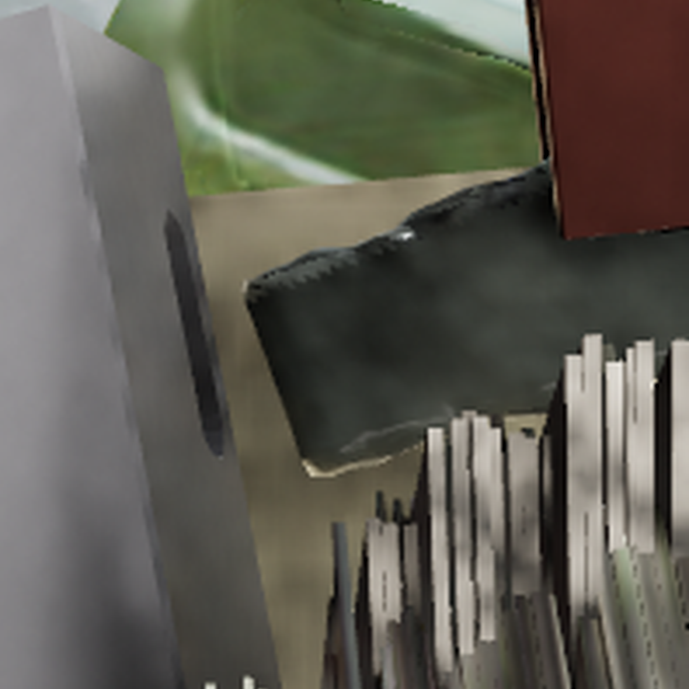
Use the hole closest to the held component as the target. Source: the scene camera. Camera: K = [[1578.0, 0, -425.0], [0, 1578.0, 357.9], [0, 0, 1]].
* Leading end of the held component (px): [271, 381]
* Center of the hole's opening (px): [194, 333]
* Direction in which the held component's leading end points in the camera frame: [-0.82, 0.34, 0.47]
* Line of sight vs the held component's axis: 84°
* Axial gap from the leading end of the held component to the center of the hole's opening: 3.2 mm
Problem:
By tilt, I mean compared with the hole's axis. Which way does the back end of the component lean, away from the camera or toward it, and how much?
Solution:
Away from the camera, 4 degrees.
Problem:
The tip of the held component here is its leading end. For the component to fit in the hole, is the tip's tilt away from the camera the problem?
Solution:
No
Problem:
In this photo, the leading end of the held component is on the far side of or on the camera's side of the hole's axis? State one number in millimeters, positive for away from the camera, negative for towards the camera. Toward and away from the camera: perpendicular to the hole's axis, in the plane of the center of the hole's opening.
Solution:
15.8
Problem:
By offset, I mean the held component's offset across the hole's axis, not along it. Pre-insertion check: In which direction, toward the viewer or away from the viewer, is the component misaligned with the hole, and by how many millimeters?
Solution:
Away from the viewer, 15.8 mm
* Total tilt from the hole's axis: 10°
